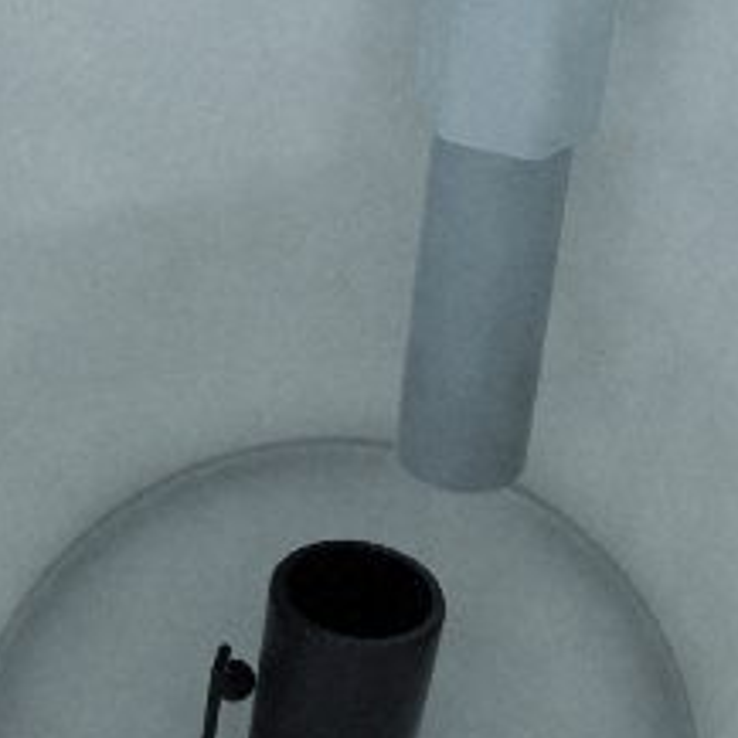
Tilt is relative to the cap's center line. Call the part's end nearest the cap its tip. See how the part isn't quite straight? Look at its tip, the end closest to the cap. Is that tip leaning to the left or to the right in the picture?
Right

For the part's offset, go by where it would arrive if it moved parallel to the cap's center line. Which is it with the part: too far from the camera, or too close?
Too far from the camera, 2 mm.

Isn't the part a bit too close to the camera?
No

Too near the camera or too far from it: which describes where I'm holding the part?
Too far from it.

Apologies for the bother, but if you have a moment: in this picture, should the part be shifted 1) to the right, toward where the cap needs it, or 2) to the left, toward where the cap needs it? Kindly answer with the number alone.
2

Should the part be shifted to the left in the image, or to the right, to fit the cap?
It should be shifted to the left.

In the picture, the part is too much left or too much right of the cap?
Too much right

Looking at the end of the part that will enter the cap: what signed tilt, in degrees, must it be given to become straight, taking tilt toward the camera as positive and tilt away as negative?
4.2°

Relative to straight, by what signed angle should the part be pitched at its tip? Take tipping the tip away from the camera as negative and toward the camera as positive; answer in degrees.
+4.2°
